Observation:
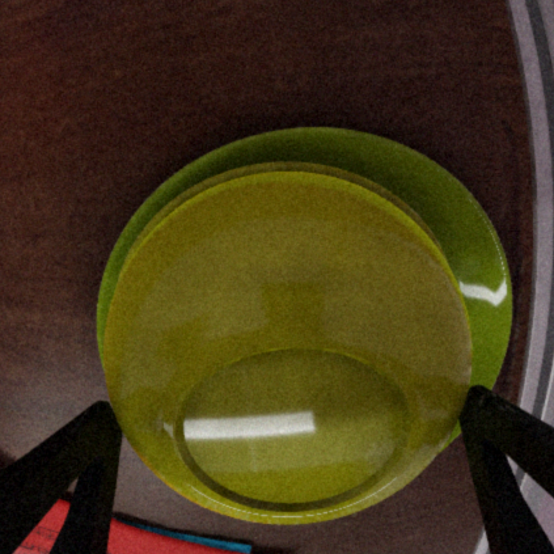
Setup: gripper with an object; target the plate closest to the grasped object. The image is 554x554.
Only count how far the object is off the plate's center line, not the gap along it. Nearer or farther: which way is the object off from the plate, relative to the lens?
Nearer
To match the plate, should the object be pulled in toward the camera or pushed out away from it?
Pushed out
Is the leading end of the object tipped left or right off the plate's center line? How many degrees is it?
1° right
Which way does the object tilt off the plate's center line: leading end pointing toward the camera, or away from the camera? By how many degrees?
1° toward
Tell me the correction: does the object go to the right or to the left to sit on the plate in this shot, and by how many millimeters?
To the right, 8.4 millimeters
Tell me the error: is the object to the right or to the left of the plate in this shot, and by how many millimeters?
To the left, 8.4 millimeters
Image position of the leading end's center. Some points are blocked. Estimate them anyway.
(287, 343)
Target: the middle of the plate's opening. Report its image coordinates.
(316, 363)
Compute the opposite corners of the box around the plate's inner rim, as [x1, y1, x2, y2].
[102, 137, 508, 500]
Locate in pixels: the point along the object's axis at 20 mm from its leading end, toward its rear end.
(289, 377)
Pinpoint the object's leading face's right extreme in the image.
(454, 308)
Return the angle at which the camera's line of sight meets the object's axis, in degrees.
29
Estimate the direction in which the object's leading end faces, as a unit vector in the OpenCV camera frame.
[-0.03, -0.12, 0.99]
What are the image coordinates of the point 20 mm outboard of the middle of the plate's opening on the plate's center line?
(324, 396)
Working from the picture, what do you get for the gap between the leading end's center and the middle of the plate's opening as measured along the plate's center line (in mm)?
2.3
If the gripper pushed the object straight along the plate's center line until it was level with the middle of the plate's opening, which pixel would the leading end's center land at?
(286, 340)
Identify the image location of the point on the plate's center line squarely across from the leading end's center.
(317, 366)
